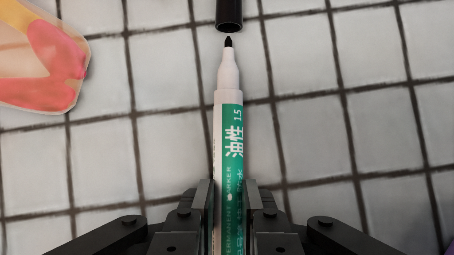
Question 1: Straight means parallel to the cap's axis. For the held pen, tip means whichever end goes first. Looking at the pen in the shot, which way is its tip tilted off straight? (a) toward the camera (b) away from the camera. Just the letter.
b

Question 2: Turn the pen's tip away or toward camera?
toward

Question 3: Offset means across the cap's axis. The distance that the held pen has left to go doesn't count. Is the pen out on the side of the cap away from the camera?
Yes

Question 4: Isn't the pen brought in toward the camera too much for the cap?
No

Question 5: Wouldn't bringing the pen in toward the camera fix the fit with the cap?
Yes
